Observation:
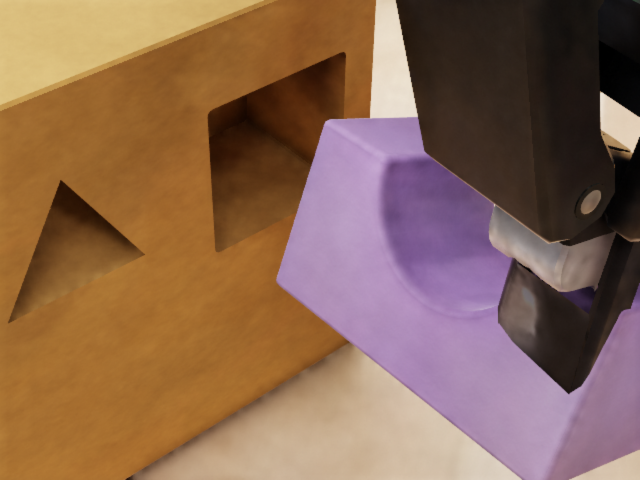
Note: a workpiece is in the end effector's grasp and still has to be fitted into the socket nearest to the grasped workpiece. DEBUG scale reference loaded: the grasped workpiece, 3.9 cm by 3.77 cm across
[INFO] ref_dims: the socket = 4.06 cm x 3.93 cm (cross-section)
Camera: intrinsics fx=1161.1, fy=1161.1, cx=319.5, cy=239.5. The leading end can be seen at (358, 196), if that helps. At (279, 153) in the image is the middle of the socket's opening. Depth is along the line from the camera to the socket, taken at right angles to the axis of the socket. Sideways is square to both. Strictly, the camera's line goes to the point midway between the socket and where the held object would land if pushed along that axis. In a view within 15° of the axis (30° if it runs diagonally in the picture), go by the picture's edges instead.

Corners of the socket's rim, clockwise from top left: (207, 111), (346, 50), (341, 188), (215, 254)
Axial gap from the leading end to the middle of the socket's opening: 26 mm
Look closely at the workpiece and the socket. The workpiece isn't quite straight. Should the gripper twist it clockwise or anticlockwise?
anticlockwise
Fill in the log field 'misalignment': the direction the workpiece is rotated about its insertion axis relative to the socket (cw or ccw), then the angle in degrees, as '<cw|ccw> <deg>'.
cw 22
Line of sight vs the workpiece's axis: 54°
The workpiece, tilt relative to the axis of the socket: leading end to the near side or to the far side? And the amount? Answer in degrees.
Far side, 1°
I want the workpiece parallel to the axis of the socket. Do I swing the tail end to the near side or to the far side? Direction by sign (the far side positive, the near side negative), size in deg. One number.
1
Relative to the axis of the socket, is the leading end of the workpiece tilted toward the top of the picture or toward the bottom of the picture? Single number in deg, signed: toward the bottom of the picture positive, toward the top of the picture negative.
2
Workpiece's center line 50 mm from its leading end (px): (531, 314)
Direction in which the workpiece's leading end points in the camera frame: [-0.65, -0.48, 0.59]
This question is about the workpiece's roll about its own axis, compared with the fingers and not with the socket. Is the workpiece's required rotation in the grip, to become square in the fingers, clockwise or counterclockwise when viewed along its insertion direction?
Counterclockwise
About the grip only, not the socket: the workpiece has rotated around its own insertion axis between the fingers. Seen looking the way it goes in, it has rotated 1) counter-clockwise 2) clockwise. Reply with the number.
2
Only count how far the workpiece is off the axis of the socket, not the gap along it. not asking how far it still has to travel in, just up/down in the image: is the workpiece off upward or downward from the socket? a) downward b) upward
b
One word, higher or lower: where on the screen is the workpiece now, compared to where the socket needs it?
higher
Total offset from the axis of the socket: 3 mm
